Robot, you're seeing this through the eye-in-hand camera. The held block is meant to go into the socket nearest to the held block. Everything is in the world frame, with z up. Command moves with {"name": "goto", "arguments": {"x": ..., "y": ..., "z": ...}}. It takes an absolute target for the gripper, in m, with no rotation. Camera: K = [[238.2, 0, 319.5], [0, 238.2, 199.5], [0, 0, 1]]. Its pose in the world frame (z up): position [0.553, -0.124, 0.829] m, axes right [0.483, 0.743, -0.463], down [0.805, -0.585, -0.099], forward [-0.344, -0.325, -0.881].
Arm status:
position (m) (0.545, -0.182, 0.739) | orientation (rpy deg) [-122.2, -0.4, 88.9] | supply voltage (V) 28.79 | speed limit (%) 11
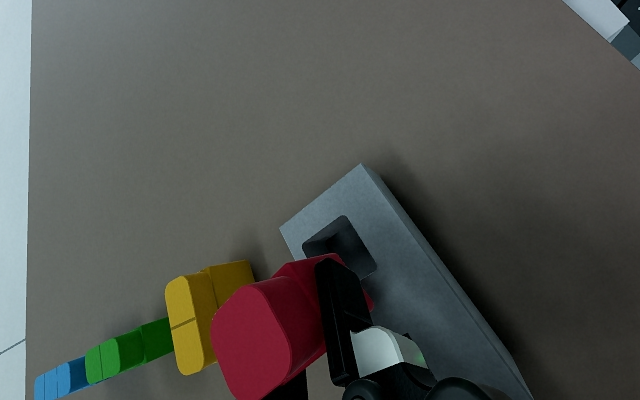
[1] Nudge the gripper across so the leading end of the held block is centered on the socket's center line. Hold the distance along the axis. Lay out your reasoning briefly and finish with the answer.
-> Now at (0.545, -0.182, 0.739)
Move by (-0.016, 0.008, 0.000)
x: 0.545 - 0.016 = 0.529
y: -0.182 + 0.008 = -0.174
z: 0.739 + 0.000 = 0.739
So: {"name": "goto", "arguments": {"x": 0.529, "y": -0.174, "z": 0.739}}
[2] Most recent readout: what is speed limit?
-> 11%
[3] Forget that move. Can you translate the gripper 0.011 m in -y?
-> {"name": "goto", "arguments": {"x": 0.545, "y": -0.193, "z": 0.739}}
